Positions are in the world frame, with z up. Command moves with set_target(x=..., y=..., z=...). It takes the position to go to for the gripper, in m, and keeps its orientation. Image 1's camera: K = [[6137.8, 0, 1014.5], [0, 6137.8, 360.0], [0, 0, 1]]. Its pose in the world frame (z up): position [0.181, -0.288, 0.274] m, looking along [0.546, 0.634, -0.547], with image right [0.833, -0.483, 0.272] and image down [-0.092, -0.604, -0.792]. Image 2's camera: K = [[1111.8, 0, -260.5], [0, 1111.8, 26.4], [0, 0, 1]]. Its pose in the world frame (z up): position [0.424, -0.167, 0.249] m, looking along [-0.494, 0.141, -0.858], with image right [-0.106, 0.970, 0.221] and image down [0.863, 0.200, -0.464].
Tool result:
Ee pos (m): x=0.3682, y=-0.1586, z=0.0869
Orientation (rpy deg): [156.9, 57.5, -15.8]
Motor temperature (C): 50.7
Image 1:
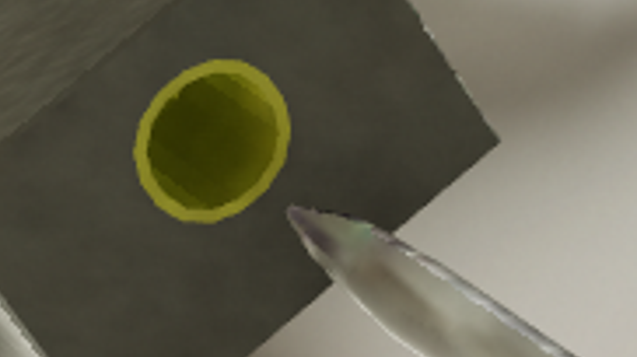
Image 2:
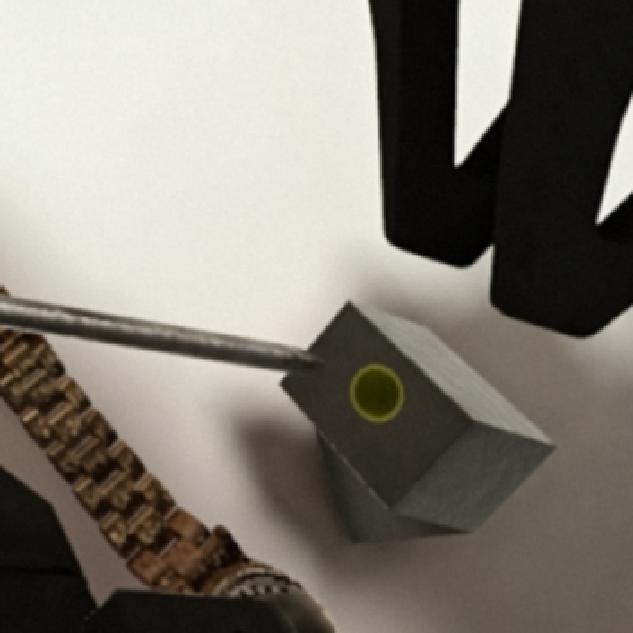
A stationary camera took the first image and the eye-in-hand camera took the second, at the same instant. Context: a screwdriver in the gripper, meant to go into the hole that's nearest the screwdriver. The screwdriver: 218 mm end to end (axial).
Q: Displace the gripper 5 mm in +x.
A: set_target(x=0.3732, y=-0.1586, z=0.0869)

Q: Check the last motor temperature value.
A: 50.7 C

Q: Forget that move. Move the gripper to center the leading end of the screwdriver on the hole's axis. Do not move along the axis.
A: set_target(x=0.3704, y=-0.1588, z=0.0863)
